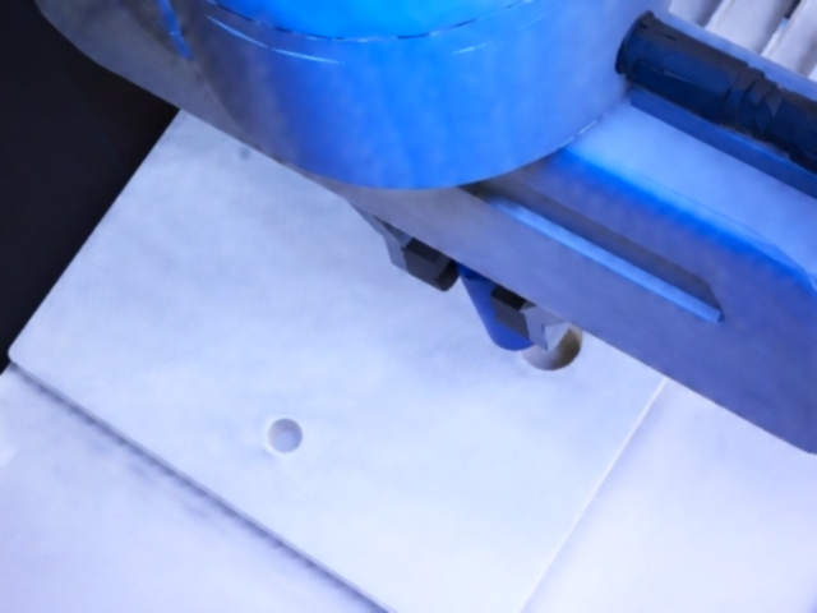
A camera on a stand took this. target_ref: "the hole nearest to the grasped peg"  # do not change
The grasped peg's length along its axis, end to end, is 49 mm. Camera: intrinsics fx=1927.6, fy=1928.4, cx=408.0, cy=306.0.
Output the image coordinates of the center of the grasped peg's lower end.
[516, 321]
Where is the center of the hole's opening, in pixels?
[548, 338]
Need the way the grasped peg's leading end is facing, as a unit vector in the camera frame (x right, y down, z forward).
[0.20, 0.34, 0.92]
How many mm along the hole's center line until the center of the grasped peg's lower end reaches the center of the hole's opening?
Unclear when looking along the axis: probably 0 to 33 mm. A side view would help.
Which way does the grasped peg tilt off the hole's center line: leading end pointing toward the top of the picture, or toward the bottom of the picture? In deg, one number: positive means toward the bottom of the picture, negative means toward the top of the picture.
5
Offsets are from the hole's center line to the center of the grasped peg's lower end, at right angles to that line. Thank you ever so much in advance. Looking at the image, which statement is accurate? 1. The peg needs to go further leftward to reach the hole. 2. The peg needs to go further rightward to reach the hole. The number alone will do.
2
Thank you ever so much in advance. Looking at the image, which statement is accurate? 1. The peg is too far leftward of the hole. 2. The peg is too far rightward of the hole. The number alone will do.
1
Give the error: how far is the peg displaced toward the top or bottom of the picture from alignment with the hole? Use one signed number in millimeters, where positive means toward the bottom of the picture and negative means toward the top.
+1 mm
